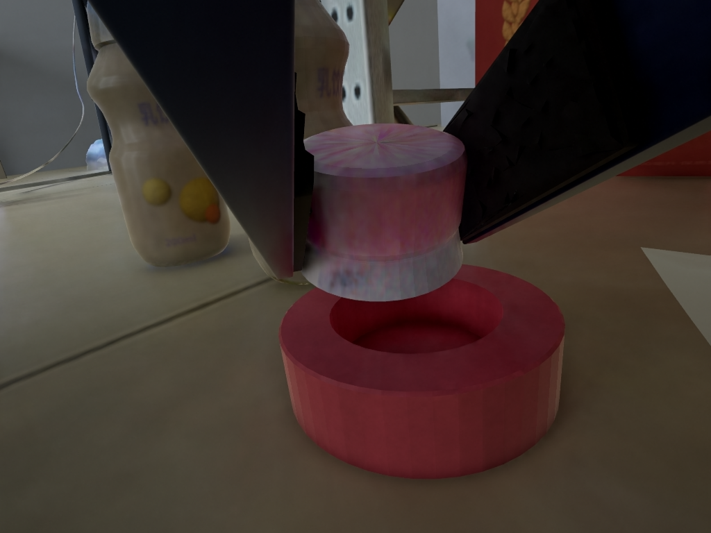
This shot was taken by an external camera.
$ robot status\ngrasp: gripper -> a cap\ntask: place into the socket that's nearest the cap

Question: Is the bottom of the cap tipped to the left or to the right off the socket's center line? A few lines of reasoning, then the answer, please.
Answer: Bottom at (378, 250)
20 mm back along its center line: (377, 168)
If it were straight, that would be at (370, 163)
The difference has a component of 6.9 px to the right
At about 4.68 px/mm, that's 6.9 / 4.68 = 1.5 mm
Its upper end leans asin(1.5 / 20) = 4° that way, so its bottom points to the left
Final answer: left

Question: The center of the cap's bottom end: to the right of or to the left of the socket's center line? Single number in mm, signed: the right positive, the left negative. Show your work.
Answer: Bottom at (378, 250), socket at (413, 307)
Gap along the axis ≈ 15.4 mm
Pushed straight in, it lands at (384, 308)
Its miss has a component of 29.1 px to the left
Scale that way ≈ 4.05 px/mm
Offset = 29.1 / 4.05 = 7.2 mm
Final answer: -7.2

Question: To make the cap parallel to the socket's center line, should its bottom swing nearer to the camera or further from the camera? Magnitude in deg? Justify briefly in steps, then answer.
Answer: If it were straight, the cap would be seen about 73° from end-on
It's seen about 59° from end-on
Its upper end leans 73 - 59 = 14° nearer to the camera, so its bottom points further from the camera
Final answer: nearer, 14°
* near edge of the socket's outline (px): (420, 353)
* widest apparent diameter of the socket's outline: 173 px
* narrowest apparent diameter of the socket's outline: 77 px
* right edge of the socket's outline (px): (500, 301)
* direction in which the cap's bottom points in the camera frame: [0.05, 0.83, 0.55]
